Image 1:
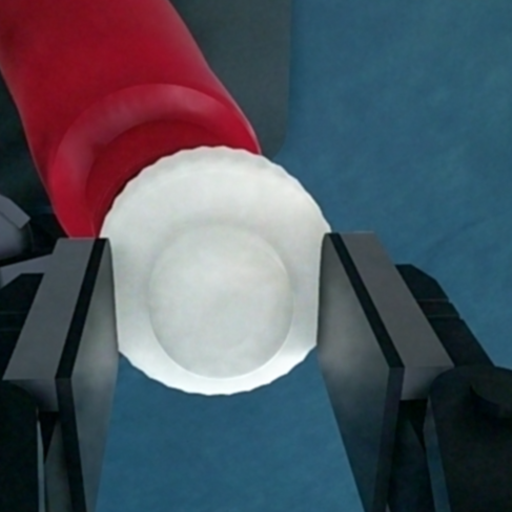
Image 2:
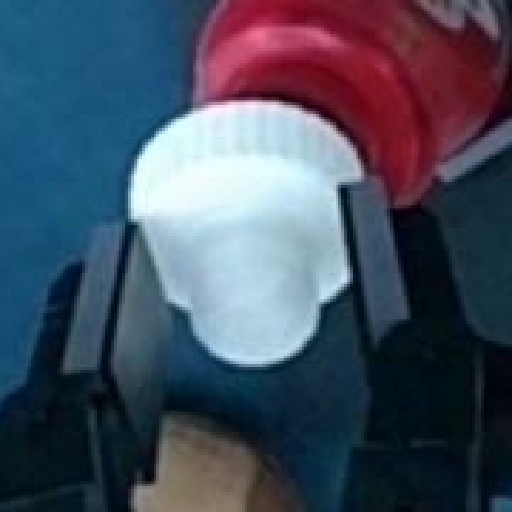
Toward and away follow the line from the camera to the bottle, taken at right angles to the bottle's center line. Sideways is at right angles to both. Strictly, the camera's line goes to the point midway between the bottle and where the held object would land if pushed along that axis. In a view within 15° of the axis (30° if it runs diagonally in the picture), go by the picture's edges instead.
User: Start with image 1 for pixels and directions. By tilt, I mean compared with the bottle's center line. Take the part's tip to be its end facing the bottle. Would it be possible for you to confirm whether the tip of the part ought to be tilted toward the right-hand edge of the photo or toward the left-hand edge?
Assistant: It ought to be tilted toward the left-hand edge.
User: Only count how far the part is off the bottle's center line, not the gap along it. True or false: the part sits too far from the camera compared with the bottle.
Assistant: True
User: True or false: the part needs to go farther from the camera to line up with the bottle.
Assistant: False
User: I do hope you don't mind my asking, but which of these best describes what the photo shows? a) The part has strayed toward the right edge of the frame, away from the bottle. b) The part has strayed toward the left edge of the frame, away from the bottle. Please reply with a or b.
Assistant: a
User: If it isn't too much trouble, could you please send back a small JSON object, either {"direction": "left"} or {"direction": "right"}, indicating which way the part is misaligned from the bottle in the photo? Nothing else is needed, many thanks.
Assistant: {"direction": "right"}
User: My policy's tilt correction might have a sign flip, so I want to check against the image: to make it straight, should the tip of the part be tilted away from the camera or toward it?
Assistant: The tip should be tilted toward the camera.
